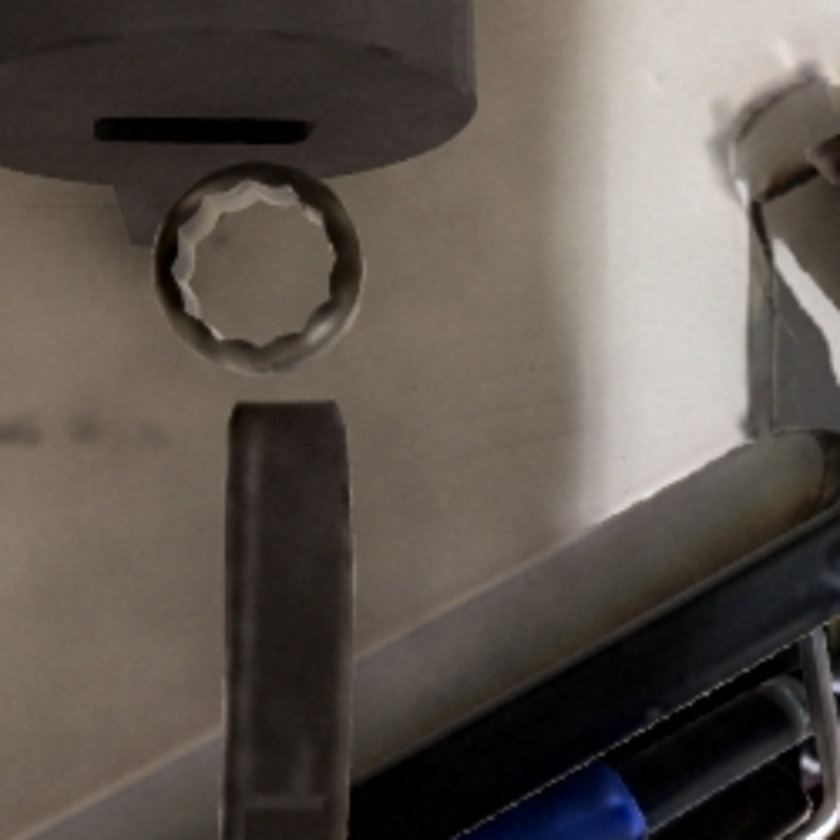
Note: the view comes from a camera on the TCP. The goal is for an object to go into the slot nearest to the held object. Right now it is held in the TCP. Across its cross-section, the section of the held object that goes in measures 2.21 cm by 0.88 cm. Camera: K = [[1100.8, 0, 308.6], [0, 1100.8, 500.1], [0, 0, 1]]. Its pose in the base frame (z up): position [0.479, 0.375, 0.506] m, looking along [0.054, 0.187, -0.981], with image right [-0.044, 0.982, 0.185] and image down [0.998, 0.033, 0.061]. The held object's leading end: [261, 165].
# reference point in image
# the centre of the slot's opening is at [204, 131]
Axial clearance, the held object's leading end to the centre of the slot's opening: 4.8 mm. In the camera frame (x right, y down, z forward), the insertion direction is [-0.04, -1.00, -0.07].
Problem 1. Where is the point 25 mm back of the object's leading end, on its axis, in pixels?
[256, 403]
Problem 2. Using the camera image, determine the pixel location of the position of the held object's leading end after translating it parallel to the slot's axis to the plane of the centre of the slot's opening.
[259, 118]
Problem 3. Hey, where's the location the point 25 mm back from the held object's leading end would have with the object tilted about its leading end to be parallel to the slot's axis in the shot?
[270, 403]
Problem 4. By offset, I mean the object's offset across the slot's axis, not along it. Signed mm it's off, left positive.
-5.9 mm
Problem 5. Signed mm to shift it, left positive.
5.9 mm
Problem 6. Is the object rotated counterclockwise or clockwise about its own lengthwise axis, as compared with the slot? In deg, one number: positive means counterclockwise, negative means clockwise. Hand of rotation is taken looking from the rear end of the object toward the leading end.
16.4
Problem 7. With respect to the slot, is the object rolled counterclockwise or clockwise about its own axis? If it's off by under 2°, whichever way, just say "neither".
counterclockwise
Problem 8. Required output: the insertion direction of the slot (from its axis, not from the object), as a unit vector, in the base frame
[-1.00, -0.08, 0.00]
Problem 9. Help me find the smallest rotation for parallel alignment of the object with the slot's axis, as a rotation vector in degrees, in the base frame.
[0, 1, 4]
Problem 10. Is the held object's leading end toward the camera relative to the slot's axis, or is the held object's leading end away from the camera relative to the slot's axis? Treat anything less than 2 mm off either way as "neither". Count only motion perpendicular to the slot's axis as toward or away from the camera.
toward
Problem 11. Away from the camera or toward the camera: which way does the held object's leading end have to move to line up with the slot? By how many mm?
away, 4.5 mm
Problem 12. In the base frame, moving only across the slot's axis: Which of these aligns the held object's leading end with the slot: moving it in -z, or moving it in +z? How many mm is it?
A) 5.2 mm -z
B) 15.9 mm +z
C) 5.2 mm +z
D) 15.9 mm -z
A
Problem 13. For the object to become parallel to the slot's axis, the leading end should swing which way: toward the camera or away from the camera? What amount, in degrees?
toward, 1.1°
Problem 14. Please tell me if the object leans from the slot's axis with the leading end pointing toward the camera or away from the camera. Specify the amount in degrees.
away, 1.1°
